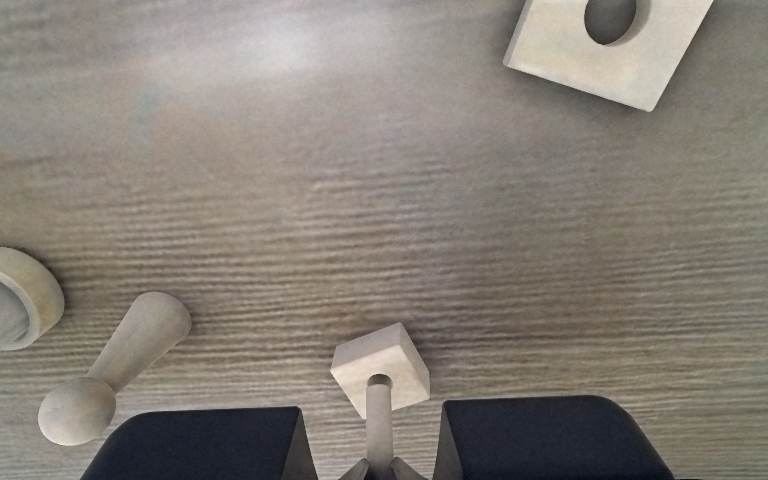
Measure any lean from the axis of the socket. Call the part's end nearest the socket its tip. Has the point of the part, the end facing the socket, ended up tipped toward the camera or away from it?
Toward the camera
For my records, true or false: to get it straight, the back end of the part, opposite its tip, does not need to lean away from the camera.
True
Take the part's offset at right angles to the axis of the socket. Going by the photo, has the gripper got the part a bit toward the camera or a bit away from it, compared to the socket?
A bit toward the camera, 9 mm.
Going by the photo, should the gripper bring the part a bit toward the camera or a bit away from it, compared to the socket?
A bit away from the camera, 9 mm.
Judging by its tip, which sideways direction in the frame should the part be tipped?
Right
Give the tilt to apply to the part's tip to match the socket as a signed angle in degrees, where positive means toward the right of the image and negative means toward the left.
+7°
